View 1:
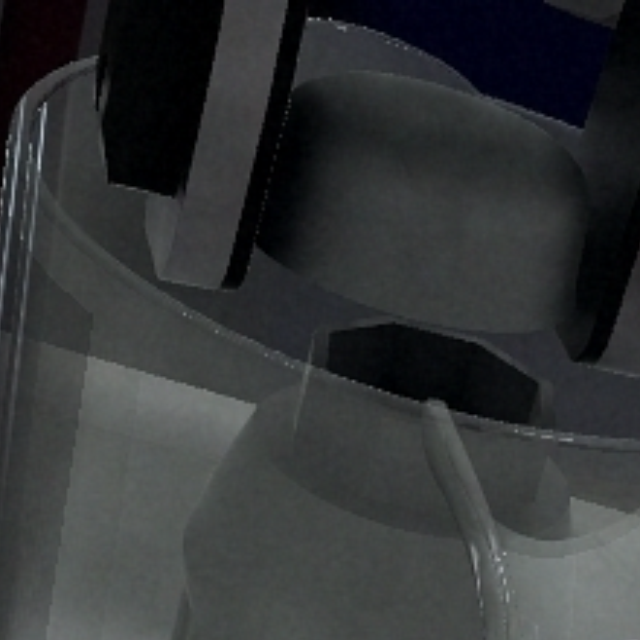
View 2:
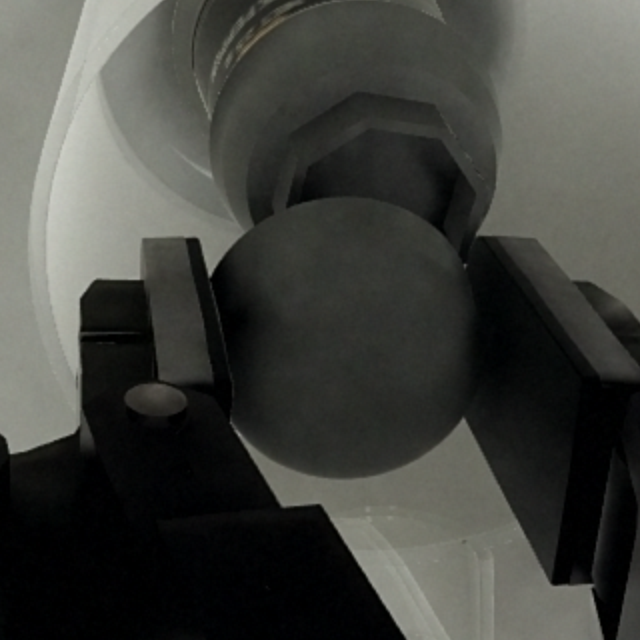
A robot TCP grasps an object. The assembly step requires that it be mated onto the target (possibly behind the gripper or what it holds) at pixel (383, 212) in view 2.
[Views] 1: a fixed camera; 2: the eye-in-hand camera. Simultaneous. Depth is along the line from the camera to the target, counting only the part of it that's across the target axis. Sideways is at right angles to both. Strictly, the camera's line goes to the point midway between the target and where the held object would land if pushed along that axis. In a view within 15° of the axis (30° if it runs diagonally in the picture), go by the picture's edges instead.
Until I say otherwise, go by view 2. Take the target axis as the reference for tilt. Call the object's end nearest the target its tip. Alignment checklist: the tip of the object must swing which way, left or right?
right

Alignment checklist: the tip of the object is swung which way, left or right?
left

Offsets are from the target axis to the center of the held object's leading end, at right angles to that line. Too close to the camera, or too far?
Too far.

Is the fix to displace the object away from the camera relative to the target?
No
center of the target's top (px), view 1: [435, 376]
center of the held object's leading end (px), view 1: [407, 254]
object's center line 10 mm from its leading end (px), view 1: [436, 149]
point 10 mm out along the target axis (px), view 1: [461, 280]
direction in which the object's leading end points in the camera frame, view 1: [-0.32, 0.85, 0.43]
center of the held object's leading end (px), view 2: [335, 324]
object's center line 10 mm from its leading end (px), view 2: [351, 368]
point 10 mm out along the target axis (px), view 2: [399, 250]
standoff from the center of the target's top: 1.44 cm
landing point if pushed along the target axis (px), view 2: [318, 265]
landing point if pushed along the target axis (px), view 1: [370, 397]
